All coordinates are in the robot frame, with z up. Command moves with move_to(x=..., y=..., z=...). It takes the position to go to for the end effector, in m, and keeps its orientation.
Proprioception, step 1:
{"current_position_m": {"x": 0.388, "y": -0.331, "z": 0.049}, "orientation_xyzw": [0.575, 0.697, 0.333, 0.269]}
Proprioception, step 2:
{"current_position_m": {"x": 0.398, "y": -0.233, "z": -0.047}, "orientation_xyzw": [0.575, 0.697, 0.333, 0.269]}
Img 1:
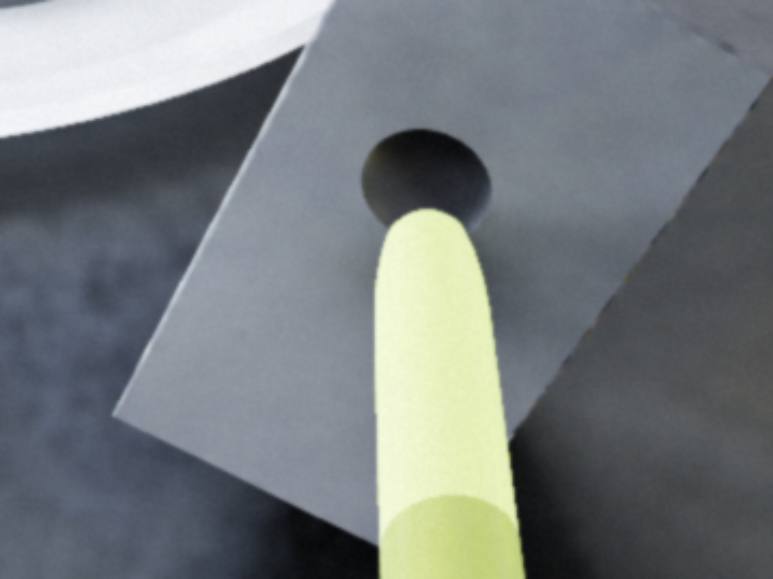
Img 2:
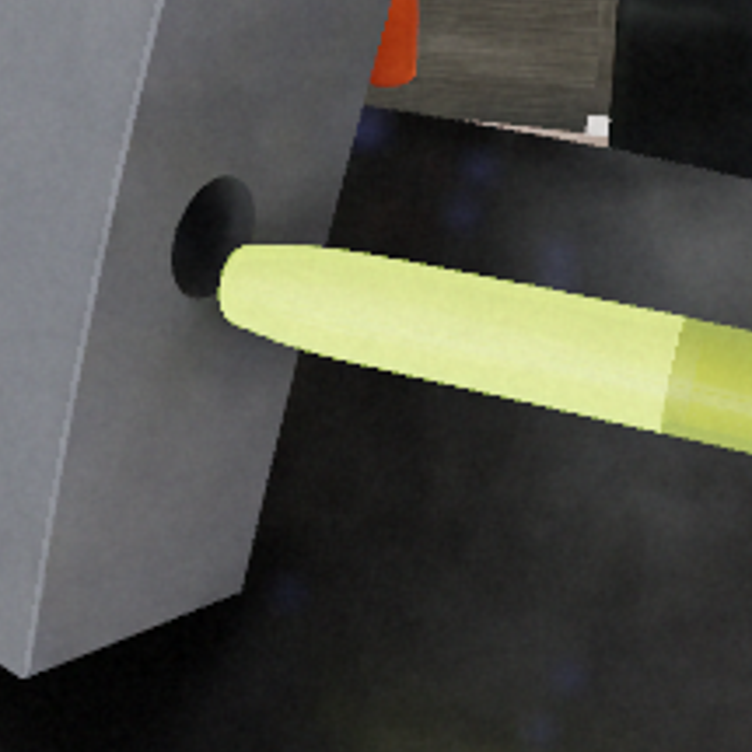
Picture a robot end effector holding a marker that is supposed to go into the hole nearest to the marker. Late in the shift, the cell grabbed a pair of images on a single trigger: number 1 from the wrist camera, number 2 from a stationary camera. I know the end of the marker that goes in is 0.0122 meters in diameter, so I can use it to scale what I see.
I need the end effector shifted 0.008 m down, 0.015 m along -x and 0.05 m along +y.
move_to(x=0.383, y=-0.183, z=-0.055)
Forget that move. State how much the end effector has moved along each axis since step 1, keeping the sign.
{"x": 0.010, "y": 0.098, "z": -0.096}
